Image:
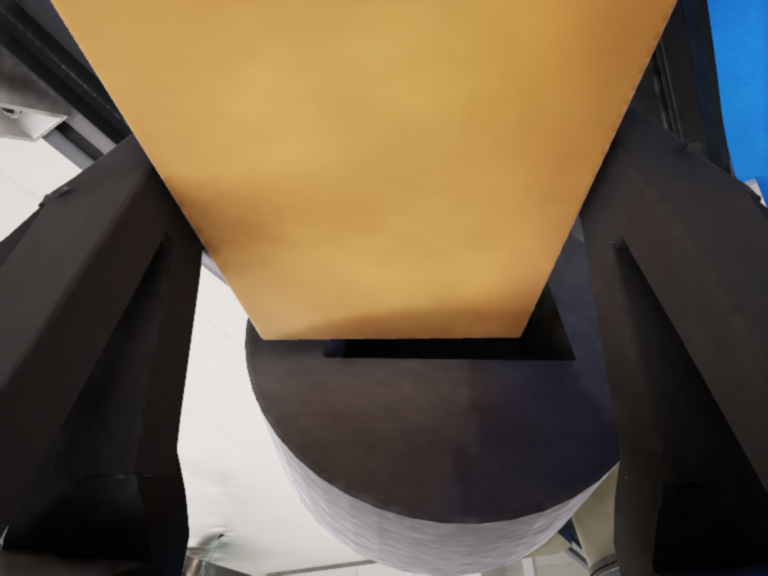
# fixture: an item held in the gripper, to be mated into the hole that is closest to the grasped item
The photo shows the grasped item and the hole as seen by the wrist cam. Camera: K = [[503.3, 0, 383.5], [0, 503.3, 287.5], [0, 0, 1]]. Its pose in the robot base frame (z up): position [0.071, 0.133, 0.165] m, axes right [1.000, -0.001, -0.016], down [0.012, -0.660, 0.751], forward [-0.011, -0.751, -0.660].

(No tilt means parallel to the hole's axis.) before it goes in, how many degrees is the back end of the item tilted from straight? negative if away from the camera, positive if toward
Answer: +12°
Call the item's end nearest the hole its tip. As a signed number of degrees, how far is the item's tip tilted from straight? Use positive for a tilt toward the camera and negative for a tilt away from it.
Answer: -12°
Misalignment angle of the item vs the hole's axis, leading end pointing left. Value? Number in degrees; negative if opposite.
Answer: 0
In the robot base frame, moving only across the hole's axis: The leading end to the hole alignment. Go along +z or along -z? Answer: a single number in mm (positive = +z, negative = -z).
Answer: -0.1
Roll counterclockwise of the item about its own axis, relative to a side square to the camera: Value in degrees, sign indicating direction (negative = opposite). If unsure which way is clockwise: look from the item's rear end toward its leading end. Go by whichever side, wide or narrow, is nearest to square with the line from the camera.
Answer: -2
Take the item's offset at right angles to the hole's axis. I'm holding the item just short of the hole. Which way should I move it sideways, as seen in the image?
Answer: Right.
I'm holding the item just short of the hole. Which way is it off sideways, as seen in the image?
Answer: Left.
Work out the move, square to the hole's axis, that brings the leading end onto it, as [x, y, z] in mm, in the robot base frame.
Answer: [14.9, 0.0, -0.1]
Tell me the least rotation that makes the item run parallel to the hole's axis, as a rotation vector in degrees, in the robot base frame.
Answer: [-12, 0, -2]
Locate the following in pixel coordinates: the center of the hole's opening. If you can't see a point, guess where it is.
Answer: (445, 313)
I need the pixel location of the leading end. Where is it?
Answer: (390, 289)
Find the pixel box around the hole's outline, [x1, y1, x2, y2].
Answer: [322, 273, 571, 360]
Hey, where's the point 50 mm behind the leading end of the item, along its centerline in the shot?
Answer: (384, 145)
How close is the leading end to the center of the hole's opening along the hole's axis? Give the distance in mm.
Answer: 10.0 mm
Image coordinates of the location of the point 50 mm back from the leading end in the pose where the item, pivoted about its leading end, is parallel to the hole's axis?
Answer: (392, 106)
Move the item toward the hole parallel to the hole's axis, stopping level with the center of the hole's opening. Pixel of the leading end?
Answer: (389, 313)
